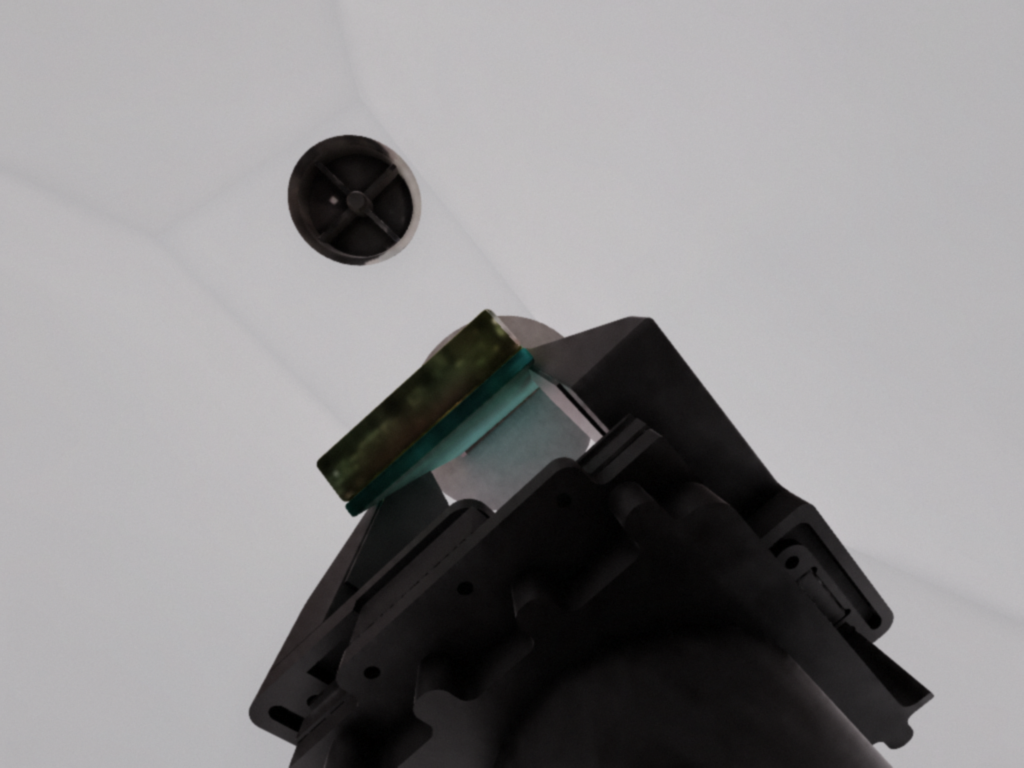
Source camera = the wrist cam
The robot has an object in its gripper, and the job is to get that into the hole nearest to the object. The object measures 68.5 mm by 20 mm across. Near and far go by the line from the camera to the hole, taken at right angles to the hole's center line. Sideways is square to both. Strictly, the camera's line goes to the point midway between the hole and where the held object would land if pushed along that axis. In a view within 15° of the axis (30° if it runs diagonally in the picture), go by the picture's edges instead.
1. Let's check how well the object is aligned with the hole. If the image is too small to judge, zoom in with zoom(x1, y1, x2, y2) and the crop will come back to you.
zoom(270, 160, 630, 520)
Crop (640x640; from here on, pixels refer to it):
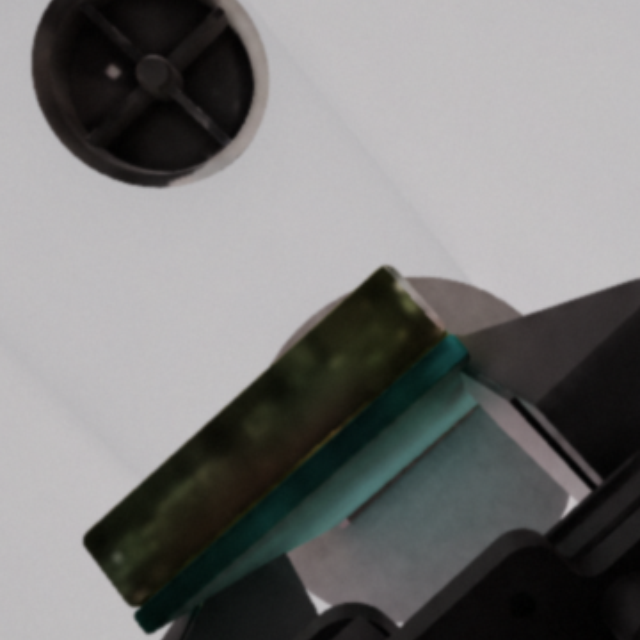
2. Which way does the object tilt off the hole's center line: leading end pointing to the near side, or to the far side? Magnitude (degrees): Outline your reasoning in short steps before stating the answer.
Leading end at [395, 437]
50 mm back along its center line: [359, 440]
If it were straight, that would be at [335, 407]
The difference has a component of 34.6 px to the near side
At about 3.51 px/mm, that's 34.6 / 3.51 = 9.9 mm
Its back end leans asin(9.9 / 50) = 11° that way, so its leading end points to the far side
Answer: 11° to the far side
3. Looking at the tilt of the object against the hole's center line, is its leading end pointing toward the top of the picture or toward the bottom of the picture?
Up
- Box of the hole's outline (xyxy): [308, 350, 494, 529]
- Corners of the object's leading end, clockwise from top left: [302, 480], [451, 348], [490, 392], [339, 524]
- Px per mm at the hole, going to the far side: 2.7
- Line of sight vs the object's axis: 11°
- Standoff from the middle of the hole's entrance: 3.5 mm
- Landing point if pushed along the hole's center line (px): [398, 438]
